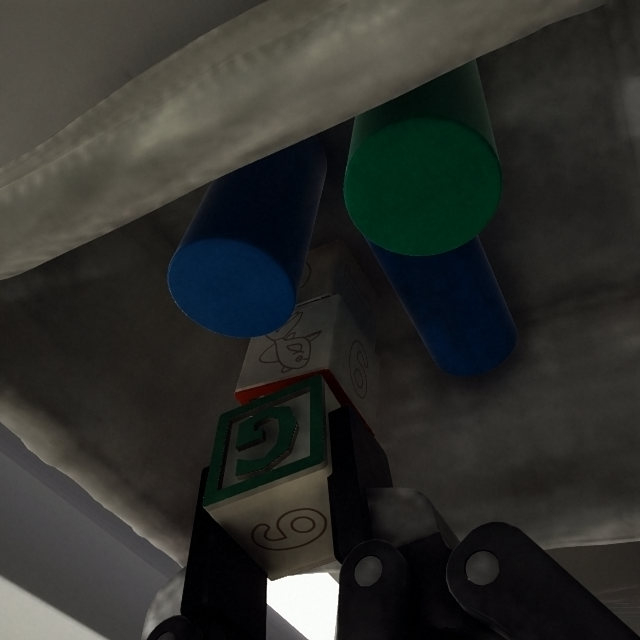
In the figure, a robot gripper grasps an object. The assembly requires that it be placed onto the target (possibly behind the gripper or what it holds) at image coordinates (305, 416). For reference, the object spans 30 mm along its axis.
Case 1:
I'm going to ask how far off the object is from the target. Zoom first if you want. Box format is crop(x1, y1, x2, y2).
crop(170, 350, 450, 630)
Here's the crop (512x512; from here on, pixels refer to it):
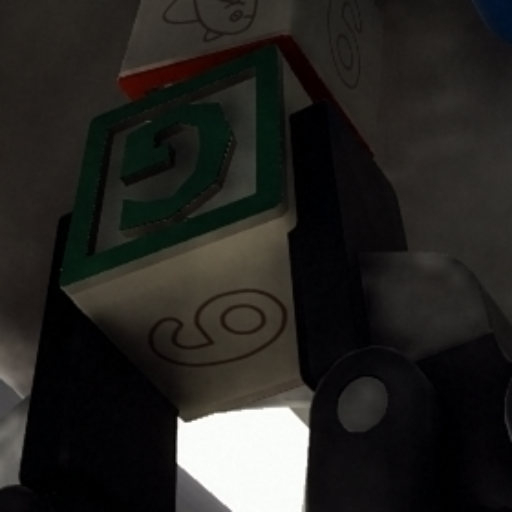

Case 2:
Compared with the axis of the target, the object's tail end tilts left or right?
right

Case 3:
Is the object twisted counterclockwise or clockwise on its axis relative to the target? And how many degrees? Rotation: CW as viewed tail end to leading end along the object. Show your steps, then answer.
Across its leading end, its midline runs from [144, 186] to [323, 115]
Matched to the target, that would run from [144, 186] to [323, 115]
So it's rolled about 0°
Final answer: 0°

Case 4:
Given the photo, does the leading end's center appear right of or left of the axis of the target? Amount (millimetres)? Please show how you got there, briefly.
Leading end at [231, 151], target at [247, 122]
Gap along the axis ≈ 6.6 mm
Pushed straight on, it lands at [238, 115]
Its miss has a component of 10.0 px left
Scale that way ≈ 6.7 px/mm
Offset = 10.0 / 6.7 = 1.5 mm
Final answer: left, 1.5 mm

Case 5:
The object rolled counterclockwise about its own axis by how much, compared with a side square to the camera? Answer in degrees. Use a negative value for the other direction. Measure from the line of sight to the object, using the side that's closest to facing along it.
29

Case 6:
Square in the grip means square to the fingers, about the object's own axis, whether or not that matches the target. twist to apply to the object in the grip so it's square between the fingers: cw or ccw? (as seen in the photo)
ccw

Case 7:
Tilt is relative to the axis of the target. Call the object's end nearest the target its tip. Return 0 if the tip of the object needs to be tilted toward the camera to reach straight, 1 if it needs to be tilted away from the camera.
0

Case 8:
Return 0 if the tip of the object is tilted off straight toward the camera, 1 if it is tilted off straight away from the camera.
1

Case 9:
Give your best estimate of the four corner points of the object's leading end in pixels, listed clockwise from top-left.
[90, 118], [276, 41], [365, 182], [192, 248]

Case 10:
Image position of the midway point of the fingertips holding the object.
[227, 195]

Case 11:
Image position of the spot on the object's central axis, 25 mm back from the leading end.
[229, 291]

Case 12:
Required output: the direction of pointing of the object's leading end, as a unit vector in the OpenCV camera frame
[-0.02, -0.52, 0.85]

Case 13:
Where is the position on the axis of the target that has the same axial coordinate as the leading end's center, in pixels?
[241, 158]

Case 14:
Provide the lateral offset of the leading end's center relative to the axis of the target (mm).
1.9 mm
